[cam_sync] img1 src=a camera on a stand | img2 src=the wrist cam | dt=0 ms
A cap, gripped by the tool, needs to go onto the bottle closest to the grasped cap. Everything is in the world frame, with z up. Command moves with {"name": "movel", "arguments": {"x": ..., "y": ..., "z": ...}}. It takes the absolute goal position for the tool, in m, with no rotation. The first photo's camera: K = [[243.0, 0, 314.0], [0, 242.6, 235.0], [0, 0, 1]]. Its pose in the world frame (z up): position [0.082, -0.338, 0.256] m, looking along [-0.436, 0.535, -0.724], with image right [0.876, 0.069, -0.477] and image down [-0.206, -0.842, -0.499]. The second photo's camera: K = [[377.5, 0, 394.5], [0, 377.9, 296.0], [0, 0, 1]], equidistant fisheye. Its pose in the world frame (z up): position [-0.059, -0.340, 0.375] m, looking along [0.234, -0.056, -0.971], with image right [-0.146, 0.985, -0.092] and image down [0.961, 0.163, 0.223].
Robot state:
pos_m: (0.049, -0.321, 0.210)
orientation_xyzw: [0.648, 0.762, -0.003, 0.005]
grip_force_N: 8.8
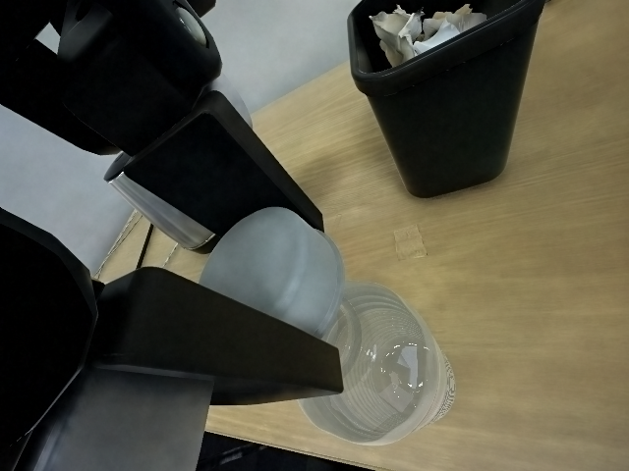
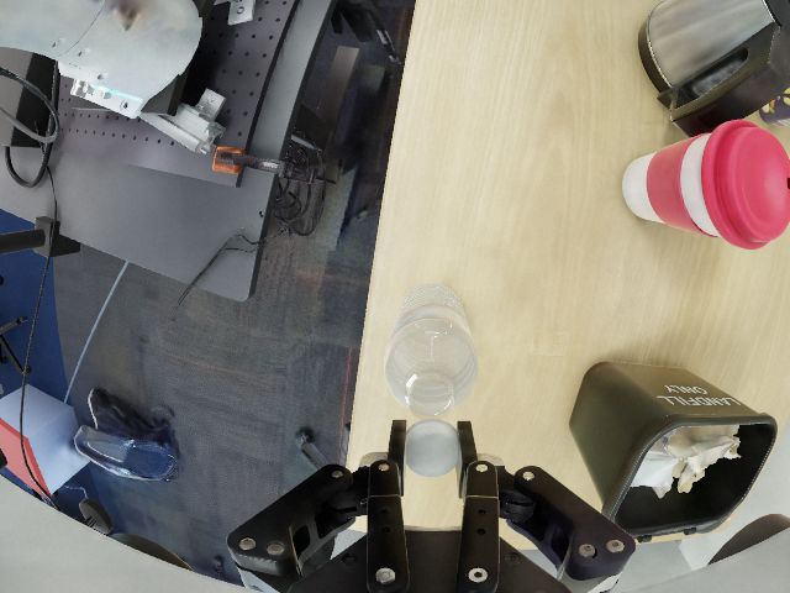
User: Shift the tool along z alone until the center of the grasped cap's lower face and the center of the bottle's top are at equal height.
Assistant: {"name": "movel", "arguments": {"x": 0.049, "y": -0.321, "z": 0.179}}
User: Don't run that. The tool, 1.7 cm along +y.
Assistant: {"name": "movel", "arguments": {"x": 0.049, "y": -0.304, "z": 0.210}}
